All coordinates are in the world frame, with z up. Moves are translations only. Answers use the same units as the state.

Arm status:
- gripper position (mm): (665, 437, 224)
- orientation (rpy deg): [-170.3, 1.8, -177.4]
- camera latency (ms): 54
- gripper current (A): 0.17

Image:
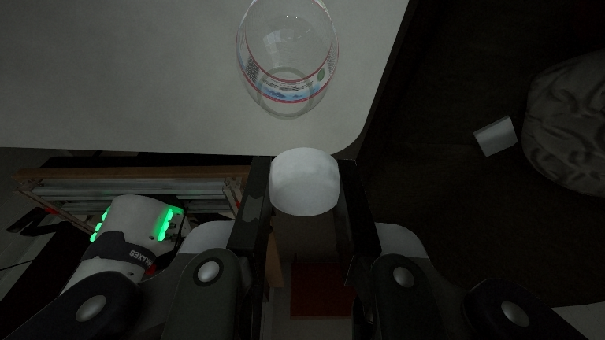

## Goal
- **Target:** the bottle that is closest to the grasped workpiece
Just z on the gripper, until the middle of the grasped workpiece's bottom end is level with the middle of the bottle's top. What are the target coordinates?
(665, 437, 194)

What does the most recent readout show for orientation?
[-170.3, 1.8, -177.4]

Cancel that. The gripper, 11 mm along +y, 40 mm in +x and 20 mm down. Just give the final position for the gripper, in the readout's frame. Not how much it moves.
(705, 448, 204)
